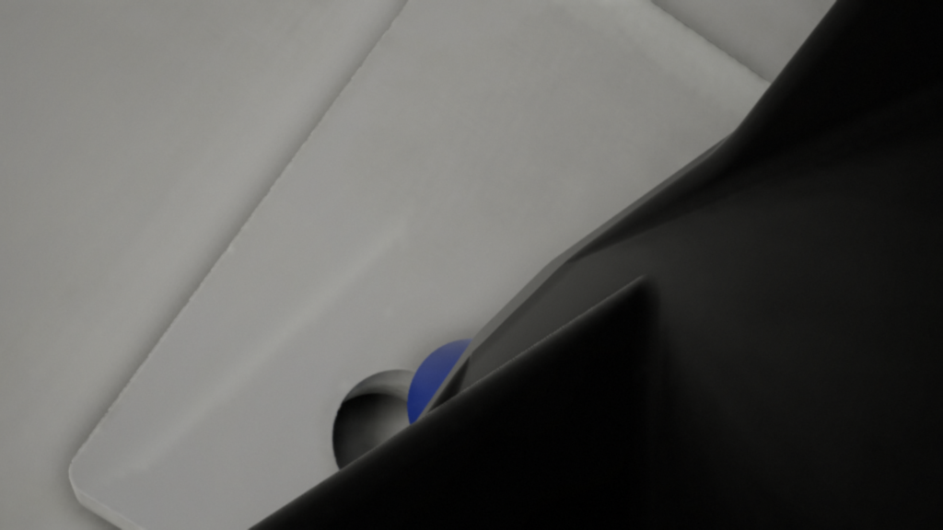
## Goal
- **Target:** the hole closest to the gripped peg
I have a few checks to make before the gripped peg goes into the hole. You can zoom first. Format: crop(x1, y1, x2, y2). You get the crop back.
crop(170, 80, 620, 530)
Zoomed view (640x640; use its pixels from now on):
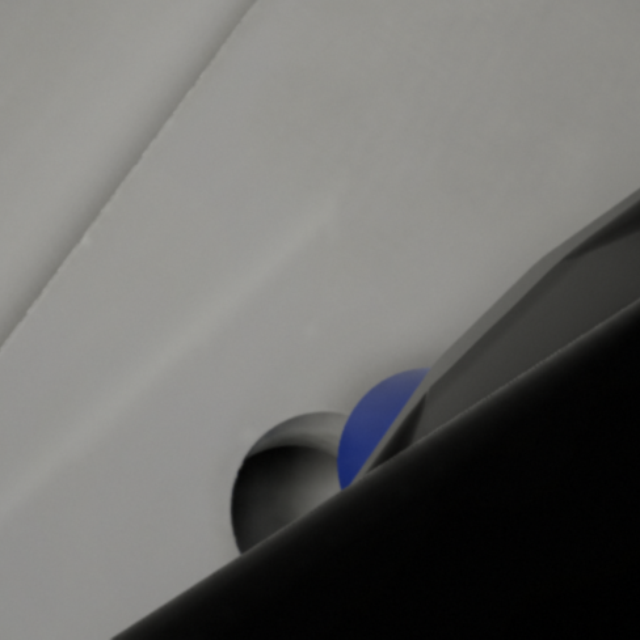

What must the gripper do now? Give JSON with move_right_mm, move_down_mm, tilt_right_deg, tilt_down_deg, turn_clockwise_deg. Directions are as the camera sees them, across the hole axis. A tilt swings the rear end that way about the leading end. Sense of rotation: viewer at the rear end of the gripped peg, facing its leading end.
{"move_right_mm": -7.0, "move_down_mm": 3.7, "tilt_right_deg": 0, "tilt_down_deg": -14, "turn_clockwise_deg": 0}

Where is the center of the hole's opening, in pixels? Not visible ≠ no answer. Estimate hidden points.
(331,509)

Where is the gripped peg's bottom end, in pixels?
(427,461)

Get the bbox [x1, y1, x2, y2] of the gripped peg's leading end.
[336, 368, 514, 555]

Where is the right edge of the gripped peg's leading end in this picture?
(514,467)

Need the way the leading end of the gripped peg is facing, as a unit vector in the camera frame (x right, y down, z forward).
[-0.29, 0.10, 0.95]

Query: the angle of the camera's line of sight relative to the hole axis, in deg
17.4°

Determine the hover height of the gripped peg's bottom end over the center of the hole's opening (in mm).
4.8 mm

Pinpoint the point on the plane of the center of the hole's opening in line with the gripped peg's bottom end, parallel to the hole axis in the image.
(410,472)

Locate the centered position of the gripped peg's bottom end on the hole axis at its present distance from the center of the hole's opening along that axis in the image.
(345,499)
